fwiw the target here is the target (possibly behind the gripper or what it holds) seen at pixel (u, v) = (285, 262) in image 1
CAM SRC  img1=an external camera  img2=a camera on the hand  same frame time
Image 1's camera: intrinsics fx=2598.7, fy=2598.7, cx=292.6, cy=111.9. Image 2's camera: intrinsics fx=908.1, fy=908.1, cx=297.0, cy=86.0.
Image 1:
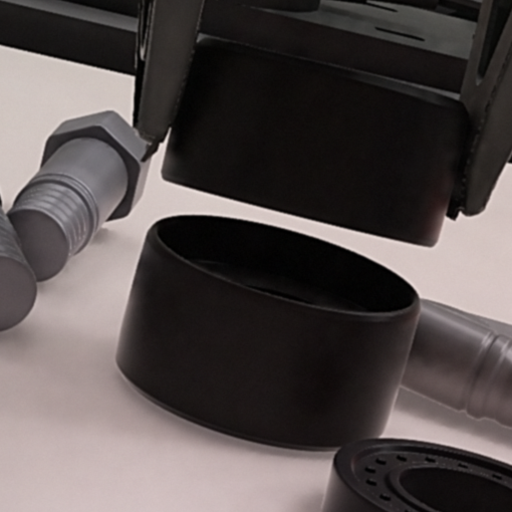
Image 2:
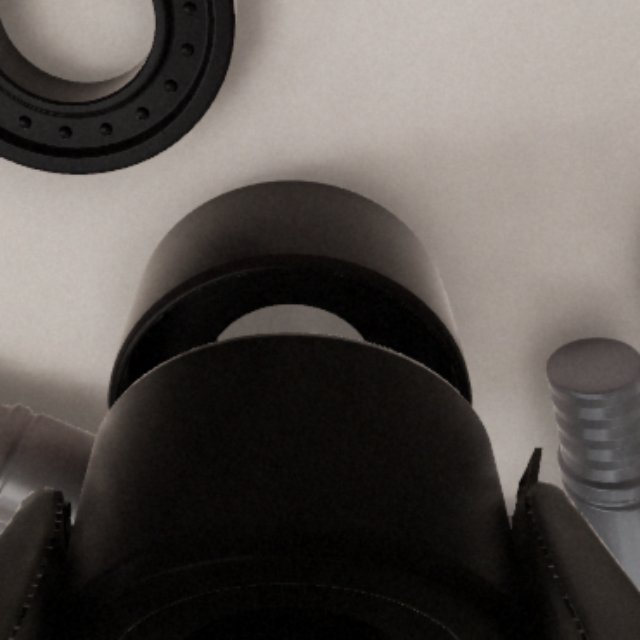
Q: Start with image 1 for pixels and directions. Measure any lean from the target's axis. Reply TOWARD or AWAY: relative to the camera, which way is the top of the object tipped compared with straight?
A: AWAY

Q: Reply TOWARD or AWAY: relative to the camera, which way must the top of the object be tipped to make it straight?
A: TOWARD

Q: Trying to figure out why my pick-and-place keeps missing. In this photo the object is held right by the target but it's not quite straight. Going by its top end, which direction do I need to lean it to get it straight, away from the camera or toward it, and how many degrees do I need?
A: Toward the camera, 12°
